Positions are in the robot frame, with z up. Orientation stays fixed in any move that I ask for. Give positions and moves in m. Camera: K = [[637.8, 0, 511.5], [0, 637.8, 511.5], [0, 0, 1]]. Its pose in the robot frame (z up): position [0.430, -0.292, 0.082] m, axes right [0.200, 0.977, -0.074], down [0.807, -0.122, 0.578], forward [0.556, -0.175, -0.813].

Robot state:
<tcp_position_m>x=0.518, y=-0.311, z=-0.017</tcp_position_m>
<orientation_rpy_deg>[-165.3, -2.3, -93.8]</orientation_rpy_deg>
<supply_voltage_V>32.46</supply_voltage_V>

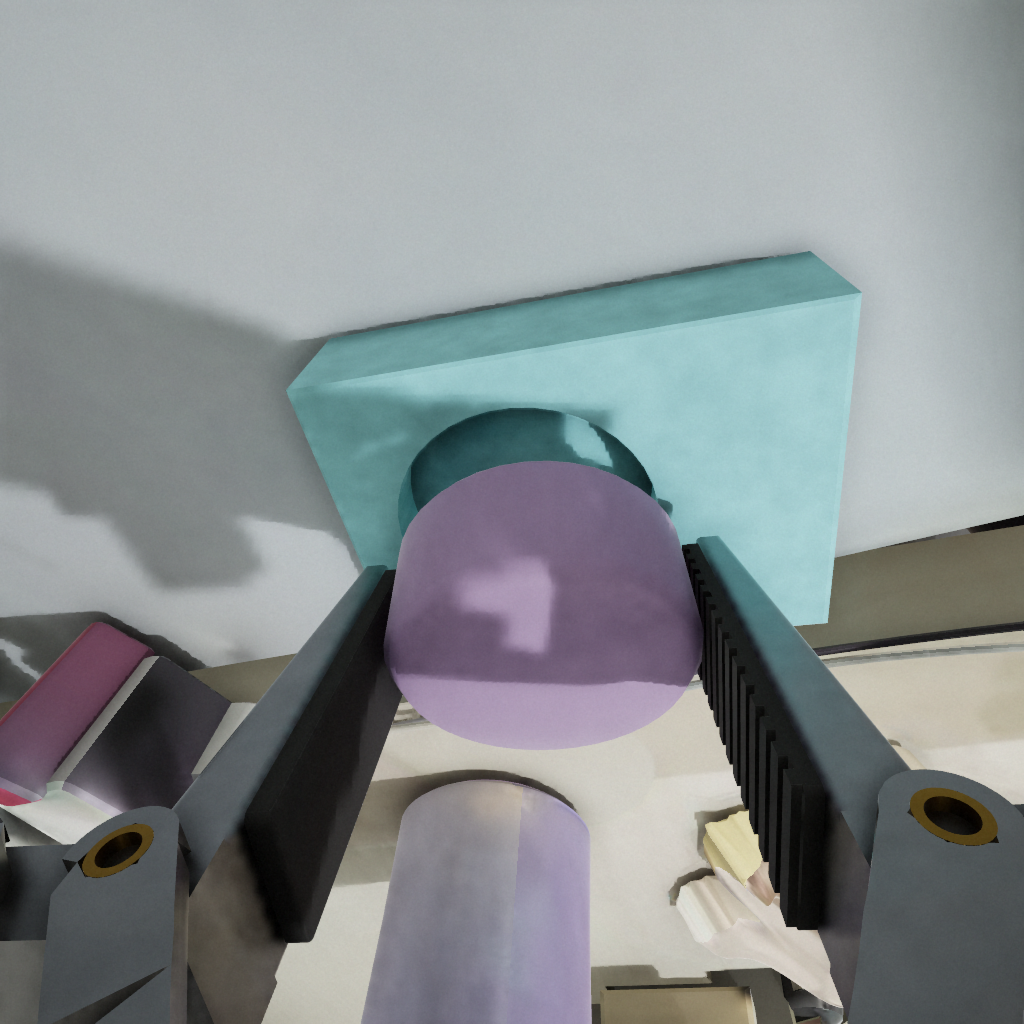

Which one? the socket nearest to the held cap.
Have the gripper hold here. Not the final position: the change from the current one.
x=0.000, y=0.000, z=0.000

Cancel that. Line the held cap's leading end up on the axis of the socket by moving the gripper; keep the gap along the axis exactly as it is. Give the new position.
x=0.517, y=-0.314, z=-0.017
